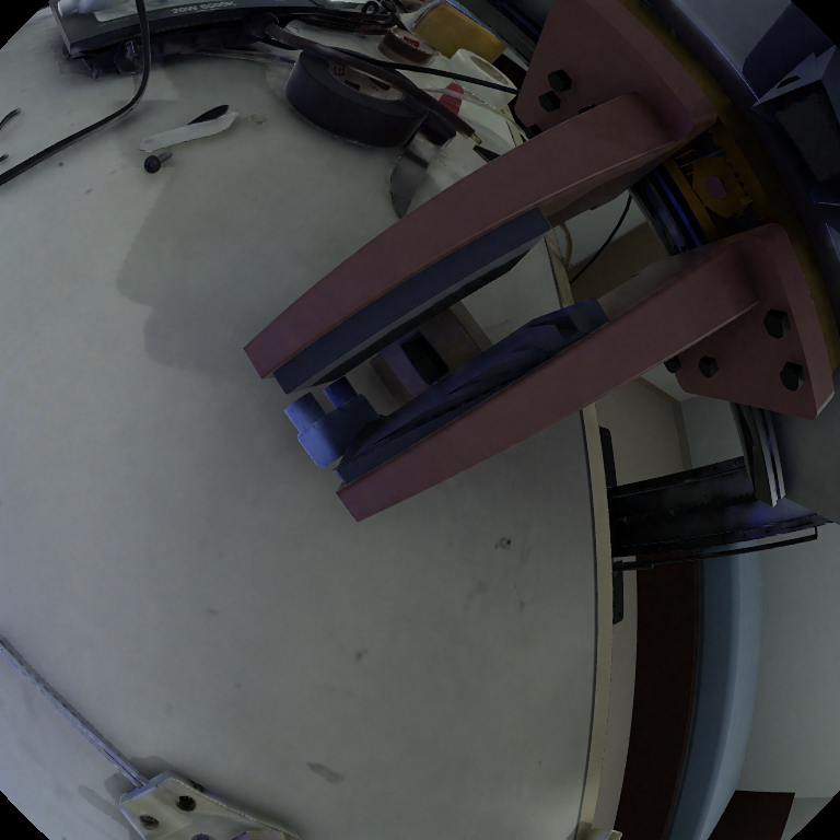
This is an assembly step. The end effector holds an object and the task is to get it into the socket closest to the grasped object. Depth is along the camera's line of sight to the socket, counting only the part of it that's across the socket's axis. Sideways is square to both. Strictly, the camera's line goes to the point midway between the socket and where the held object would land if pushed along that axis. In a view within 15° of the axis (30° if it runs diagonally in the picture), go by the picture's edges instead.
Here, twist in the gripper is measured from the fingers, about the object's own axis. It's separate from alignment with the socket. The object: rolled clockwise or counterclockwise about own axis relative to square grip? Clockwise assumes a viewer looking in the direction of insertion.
Counterclockwise
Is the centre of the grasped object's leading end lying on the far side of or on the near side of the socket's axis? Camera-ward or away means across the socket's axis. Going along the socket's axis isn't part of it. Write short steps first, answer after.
Leading end at (356, 402), socket at (424, 358)
Gap along the axis ≈ 18.1 mm
Pushed straight in, it lands at (394, 378)
Its miss has a component of 36.0 px to the far side
Scale that way ≈ 4.37 px/mm
Offset = 36.0 / 4.37 = 8.2 mm
Answer: Far side
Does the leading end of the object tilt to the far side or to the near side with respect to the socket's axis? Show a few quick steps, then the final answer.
Leading end at (356, 402)
10 mm back along its center line: (333, 418)
If it were straight, that would be at (327, 420)
The difference has a component of 6.0 px to the near side
At about 5.3 px/mm, that's 6.0 / 5.3 = 1.1 mm
Its rear end leans asin(1.1 / 10) = 6° that way, so its leading end points to the far side
Answer: Far side
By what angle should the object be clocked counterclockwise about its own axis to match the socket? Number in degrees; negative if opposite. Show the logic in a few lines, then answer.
Across its leading end, its midline runs from (340, 379) to (373, 424)
Matched to the socket, that would run from (340, 380) to (373, 424)
So it's rolled about 2° clockwise
Answer: 2
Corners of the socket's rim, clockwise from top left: (398, 346), (419, 329), (450, 371), (428, 387)
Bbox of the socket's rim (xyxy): [398, 329, 450, 387]
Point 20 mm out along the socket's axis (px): (387, 380)
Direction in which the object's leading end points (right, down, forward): [0.20, -0.28, 0.94]
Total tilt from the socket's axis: 7 degrees
